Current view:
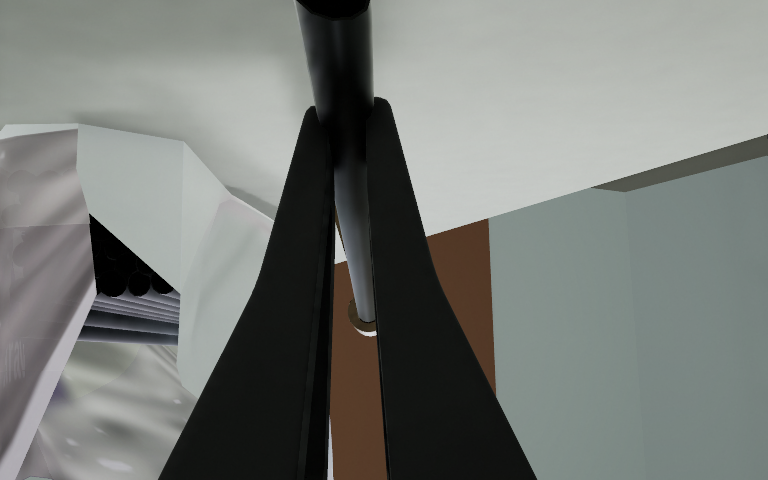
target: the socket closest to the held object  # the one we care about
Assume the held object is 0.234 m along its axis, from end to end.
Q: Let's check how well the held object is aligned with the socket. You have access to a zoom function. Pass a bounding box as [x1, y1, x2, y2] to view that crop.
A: [320, 270, 420, 370]
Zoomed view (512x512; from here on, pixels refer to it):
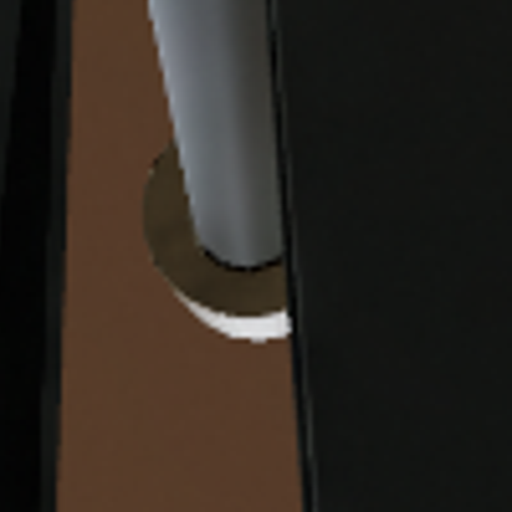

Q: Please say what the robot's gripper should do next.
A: Tilt the held object's back end 5° toward the bottom of the picture, pivoting on its leading end. Then slide it straight in.
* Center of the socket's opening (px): [248, 212]
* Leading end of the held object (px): [247, 213]
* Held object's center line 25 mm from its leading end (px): [241, 162]
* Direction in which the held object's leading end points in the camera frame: [0.00, 0.25, 0.97]
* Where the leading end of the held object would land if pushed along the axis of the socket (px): [248, 217]
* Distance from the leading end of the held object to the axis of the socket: 0.5 mm
